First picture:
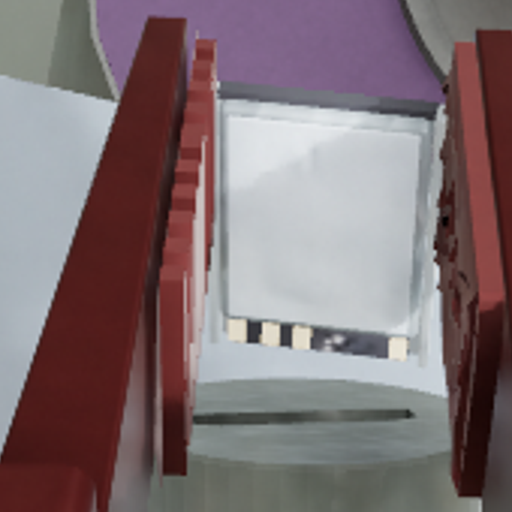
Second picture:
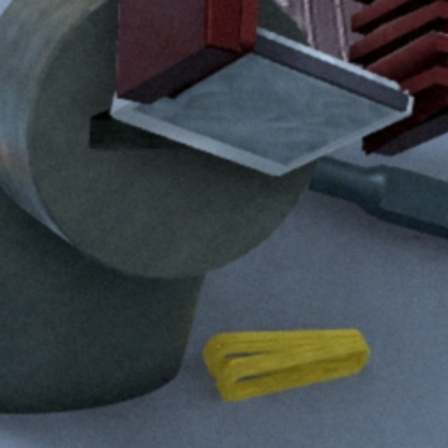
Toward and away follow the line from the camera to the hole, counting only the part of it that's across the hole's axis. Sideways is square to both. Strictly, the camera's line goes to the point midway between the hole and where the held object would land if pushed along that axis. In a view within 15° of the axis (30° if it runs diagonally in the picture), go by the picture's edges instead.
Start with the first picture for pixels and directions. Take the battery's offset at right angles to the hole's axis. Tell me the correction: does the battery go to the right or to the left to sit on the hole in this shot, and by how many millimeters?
To the left, 1.5 millimeters
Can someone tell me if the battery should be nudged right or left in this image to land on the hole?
It should be nudged left.
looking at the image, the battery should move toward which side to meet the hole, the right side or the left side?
the left side
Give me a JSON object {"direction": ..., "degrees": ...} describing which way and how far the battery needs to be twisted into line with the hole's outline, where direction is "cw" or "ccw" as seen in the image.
{"direction": "ccw", "degrees": 21}
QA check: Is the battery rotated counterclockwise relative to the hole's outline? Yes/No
No
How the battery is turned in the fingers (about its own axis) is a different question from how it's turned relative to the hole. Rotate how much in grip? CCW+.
+8°
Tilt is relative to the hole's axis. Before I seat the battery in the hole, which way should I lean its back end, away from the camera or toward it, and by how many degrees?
Away from the camera, by 27 degrees.
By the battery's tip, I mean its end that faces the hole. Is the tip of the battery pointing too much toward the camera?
No
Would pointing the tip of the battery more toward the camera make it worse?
No
